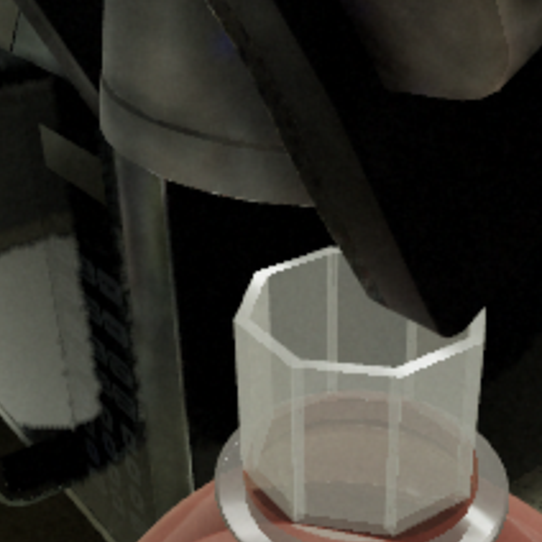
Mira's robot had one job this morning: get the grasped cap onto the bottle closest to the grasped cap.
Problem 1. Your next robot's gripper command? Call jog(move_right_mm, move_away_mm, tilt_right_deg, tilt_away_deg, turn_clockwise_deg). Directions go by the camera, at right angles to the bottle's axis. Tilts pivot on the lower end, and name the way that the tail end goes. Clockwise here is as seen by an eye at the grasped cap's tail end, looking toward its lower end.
jog(7.3, 7.3, -7, -1, 0)
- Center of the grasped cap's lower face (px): (282, 134)
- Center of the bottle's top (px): (361, 304)
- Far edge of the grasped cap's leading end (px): (287, 80)
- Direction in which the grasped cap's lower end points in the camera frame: [-0.07, 0.87, 0.48]
